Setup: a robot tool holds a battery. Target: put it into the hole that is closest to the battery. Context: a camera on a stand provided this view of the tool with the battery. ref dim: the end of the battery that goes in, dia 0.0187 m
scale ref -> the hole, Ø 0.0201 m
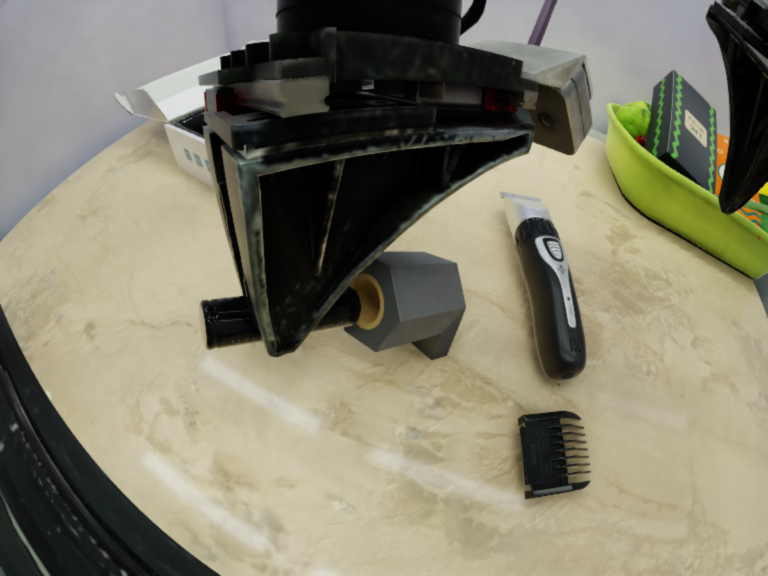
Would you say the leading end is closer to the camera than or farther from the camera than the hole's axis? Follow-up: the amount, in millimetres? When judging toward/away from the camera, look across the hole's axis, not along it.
Farther, 6.2 mm

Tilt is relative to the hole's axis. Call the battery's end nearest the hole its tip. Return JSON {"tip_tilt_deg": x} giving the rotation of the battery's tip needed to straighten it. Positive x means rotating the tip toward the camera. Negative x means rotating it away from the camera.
{"tip_tilt_deg": -3}

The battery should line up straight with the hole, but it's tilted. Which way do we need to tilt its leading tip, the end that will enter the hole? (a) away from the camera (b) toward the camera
a
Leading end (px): (351, 304)
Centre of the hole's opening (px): (364, 301)
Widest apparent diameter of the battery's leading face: 40 px
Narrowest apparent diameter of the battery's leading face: 23 px
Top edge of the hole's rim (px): (361, 279)
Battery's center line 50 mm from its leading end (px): (244, 318)
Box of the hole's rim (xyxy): [351, 279, 379, 323]
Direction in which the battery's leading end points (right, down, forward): [0.76, -0.08, 0.64]
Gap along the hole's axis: 2.8 mm
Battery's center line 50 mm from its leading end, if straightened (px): (246, 318)
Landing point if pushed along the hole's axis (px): (356, 304)
